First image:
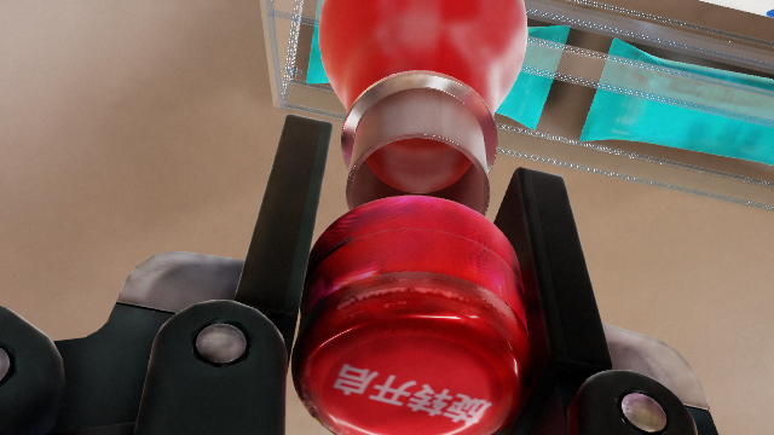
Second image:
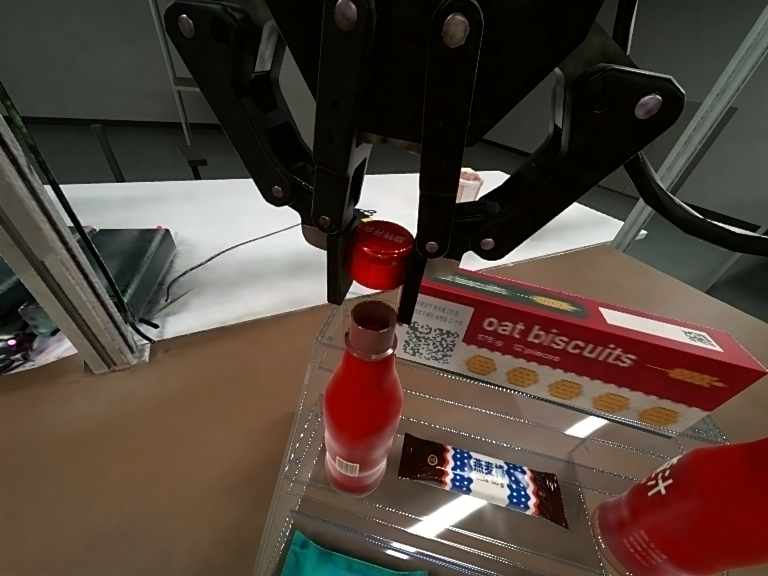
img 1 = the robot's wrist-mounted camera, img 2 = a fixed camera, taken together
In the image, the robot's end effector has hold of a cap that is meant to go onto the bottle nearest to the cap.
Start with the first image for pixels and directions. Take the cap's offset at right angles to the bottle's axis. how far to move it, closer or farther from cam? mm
farther, 3 mm
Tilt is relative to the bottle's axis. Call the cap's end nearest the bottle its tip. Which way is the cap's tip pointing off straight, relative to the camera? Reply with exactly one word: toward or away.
toward
